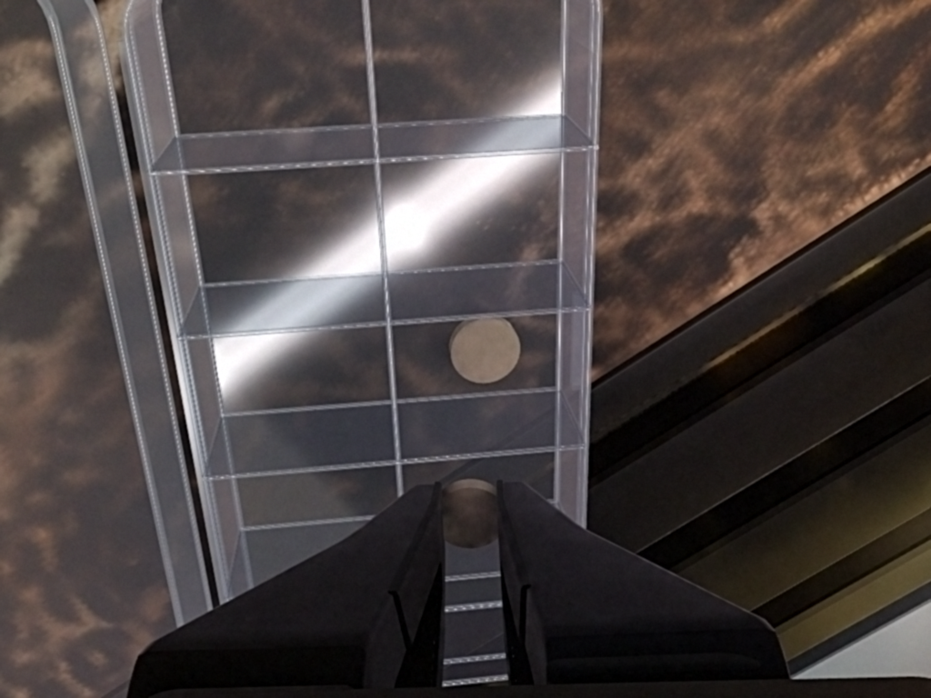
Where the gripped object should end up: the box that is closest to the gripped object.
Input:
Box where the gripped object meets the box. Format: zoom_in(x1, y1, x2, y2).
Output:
zoom_in(270, 308, 660, 698)
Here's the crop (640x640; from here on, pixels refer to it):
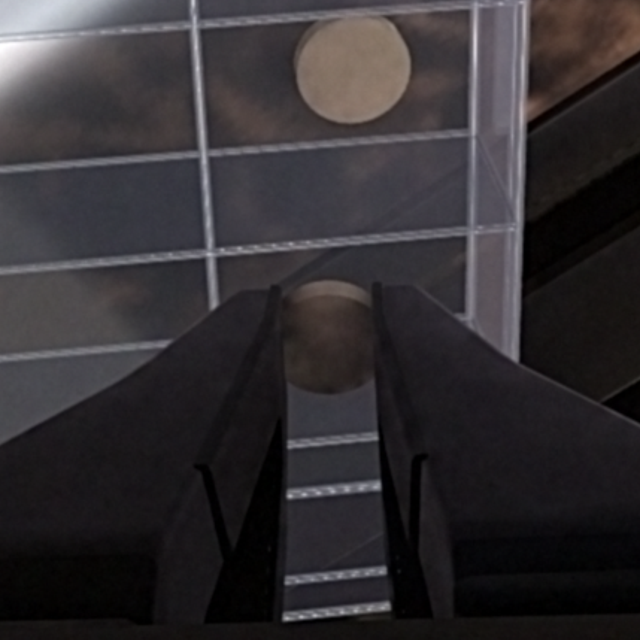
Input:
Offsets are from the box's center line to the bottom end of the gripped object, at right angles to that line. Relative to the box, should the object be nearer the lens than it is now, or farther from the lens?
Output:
Farther
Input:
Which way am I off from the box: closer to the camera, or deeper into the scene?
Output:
Closer to the camera.
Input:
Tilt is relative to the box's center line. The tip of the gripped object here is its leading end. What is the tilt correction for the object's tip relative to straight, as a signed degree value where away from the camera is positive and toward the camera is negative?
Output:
-2°
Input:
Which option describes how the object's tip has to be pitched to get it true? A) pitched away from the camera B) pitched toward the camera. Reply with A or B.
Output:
B
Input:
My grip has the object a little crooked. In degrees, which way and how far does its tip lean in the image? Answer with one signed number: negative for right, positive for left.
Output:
-6°
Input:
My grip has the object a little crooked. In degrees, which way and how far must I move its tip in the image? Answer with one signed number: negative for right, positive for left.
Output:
6°
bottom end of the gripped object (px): (328, 323)
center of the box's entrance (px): (368, 341)
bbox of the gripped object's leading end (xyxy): [269, 273, 387, 371]
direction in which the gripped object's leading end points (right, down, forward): [-0.01, -0.44, 0.90]
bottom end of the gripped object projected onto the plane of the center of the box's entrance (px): (326, 316)
